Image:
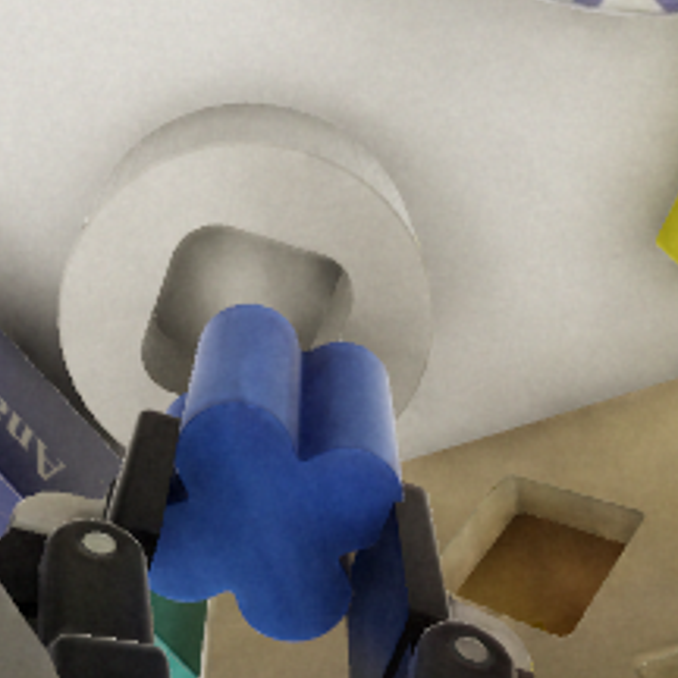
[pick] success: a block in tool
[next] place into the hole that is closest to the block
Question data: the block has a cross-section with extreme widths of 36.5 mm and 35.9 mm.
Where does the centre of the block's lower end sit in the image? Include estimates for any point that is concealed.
[273, 408]

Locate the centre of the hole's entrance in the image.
[246, 325]

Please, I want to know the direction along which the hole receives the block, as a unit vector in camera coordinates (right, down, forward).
[0.01, -0.34, 0.94]

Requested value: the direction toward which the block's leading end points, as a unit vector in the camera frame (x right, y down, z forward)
[0.04, -0.33, 0.94]

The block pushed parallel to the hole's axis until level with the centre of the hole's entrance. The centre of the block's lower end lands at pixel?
[272, 364]

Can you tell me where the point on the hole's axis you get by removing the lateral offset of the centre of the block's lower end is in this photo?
[244, 366]

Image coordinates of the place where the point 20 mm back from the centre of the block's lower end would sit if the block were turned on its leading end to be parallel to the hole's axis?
[274, 462]

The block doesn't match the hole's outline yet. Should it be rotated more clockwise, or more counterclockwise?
It should be rotated more counterclockwise.

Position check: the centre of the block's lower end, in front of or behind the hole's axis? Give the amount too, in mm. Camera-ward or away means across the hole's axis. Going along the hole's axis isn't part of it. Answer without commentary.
behind, 8.4 mm

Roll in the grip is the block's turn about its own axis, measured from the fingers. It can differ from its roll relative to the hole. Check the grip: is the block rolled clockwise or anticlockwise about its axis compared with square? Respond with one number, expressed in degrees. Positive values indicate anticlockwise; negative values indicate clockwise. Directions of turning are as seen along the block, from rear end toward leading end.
-6.7

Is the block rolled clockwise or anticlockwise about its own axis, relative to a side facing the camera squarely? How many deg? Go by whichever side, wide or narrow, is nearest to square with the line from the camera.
clockwise, 20.8°
